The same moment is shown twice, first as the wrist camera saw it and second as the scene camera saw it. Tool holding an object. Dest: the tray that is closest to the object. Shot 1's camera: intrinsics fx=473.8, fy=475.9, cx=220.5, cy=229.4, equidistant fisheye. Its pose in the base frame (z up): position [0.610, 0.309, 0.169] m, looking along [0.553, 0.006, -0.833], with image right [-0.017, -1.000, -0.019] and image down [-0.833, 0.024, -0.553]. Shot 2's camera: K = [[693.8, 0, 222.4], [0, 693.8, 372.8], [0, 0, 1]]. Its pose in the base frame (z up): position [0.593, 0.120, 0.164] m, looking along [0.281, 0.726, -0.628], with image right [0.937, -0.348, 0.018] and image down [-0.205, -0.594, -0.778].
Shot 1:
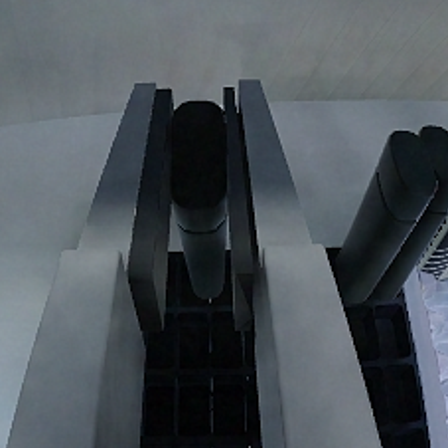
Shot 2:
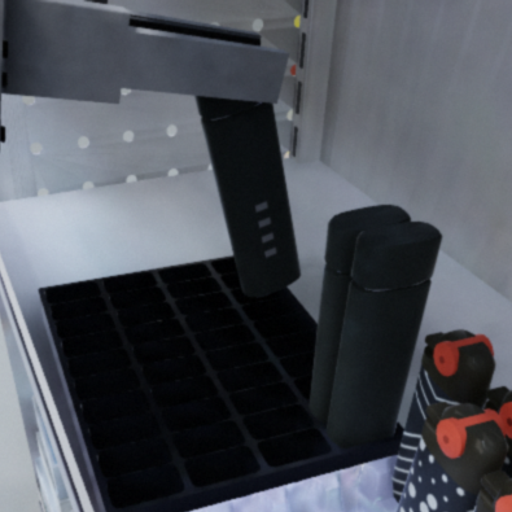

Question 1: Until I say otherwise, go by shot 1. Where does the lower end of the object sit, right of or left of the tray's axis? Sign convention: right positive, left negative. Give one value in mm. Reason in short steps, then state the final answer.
Bottom at (207, 266), tray at (209, 279)
Gap along the axis ≈ 15.3 mm
Pushed straight in, it lands at (209, 287)
Its miss has a component of 1.1 px left
Scale that way ≈ 2.77 px/mm
Offset = 1.1 / 2.77 = 0.4 mm
=> -0.4

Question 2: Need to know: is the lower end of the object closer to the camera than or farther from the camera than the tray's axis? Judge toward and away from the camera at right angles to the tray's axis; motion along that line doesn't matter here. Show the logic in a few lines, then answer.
Shot 1: bottom at (207, 266), tray at (209, 279)
Shot 2: bottom at (272, 283), tray at (277, 317)
Let g be the gap along the axis, d the offset away from shot 1's camera, and s the offset to the right in shot 1
s ≈ -0.4 mm
In shot 1 it looks 4.3 mm out along the axis: 0.46 g + 0.89 d = 4.3
In shot 2 it looks 11.9 mm out along the axis: 0.83 g + 0.29 d - 0.48 s = 11.9
Solving: g = 15.2 mm, d = -3.0 mm
=> closer

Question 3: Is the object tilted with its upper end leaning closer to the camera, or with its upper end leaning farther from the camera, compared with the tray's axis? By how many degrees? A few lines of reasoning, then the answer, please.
If it were straight, the object would be seen about 29° from end-on
It's seen about 15° from end-on
Its upper end leans 29 - 15 = 14° closer to the camera, so its bottom points farther from the camera
=> closer, 14°

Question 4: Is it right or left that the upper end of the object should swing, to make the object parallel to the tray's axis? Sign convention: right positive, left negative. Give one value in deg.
0
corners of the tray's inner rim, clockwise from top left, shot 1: (86, 256), (334, 251), (342, 302), (79, 307)
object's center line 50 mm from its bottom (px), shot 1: (203, 211)
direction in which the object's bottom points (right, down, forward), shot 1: [-0.01, 0.33, 0.94]
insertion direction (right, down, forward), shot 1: [0.02, 0.55, 0.83]
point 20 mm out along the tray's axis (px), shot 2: (281, 271)
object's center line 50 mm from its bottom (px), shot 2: (246, 158)
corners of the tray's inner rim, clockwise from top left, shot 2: (208, 261), (255, 253), (364, 388), (306, 402)
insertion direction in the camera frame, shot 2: [-0.02, 0.78, 0.63]
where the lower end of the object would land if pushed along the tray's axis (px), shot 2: (269, 318)

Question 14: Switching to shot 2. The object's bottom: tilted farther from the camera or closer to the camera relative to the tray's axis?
farther

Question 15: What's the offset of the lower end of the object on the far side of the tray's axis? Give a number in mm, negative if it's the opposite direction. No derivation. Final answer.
-1.2

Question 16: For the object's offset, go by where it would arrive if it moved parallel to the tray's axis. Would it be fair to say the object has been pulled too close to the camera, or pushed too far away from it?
pulled
